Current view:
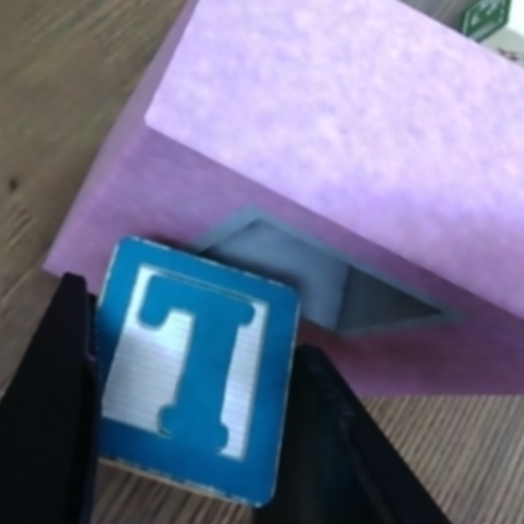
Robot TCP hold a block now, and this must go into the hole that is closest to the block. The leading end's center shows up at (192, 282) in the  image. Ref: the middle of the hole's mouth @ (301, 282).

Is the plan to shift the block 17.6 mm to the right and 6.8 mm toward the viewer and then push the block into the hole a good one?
No. Swing the block's back end 7 deg to the left, pivoting on its leading end. Twist it 8 deg clockwise, as seen from its back end. Then make that move, and guide it straight in.
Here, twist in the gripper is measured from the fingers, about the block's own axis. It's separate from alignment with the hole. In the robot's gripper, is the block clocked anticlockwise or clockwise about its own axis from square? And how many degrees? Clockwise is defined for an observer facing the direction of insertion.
7 deg anticlockwise
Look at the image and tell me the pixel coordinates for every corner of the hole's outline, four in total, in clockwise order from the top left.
(188, 258), (258, 217), (444, 312), (334, 332)
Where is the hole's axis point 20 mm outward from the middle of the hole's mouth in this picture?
(269, 406)
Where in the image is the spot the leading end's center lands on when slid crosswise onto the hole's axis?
(294, 309)
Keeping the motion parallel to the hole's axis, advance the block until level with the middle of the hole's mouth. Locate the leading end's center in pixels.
(200, 258)
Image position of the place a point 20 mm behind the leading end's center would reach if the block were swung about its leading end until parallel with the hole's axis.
(150, 397)
